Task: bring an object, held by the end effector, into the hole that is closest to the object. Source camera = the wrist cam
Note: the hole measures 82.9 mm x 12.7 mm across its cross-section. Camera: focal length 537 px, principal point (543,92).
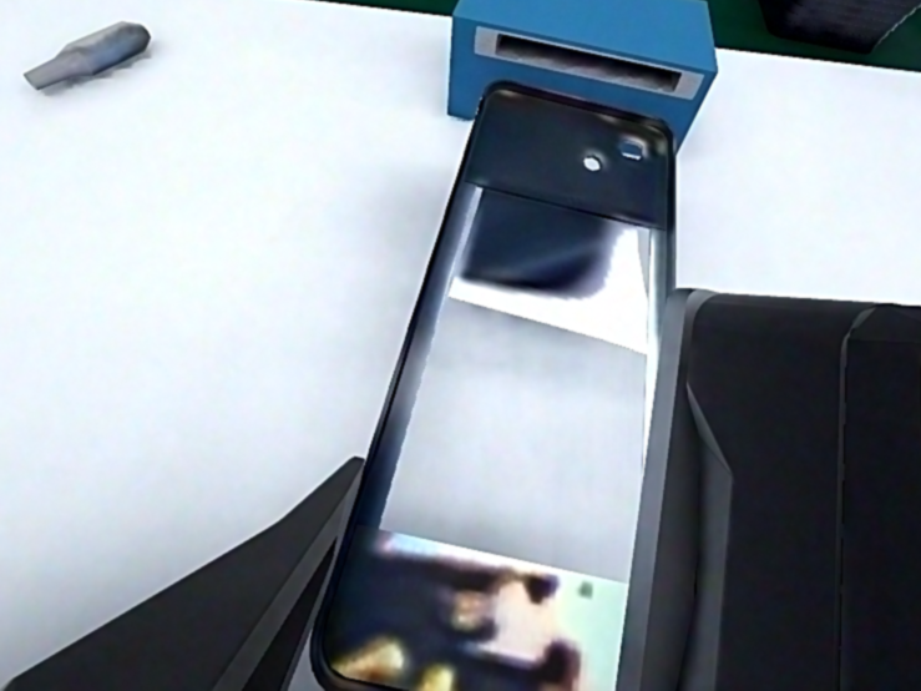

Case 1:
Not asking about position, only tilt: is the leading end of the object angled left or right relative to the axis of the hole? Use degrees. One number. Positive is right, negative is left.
1.1
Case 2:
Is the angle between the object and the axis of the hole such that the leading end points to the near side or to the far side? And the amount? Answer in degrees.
6.3° to the near side
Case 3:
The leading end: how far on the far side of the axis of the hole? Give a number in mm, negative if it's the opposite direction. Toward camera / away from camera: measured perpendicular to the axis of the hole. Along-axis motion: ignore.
-3.0
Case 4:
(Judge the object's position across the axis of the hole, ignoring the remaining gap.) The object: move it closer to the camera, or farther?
Farther
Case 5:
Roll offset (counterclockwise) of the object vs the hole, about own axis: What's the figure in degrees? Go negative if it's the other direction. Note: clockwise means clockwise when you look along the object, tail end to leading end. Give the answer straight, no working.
-2.7
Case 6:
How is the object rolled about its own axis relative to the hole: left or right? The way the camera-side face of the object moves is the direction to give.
Right
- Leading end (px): (581,103)
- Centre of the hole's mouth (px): (587,63)
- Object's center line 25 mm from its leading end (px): (573,153)
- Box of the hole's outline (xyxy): [494, 32, 682, 93]
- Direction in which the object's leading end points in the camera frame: [0.16, -0.73, 0.66]
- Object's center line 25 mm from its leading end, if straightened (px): (575,149)
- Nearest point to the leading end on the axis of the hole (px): (581,108)
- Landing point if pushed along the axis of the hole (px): (586,58)
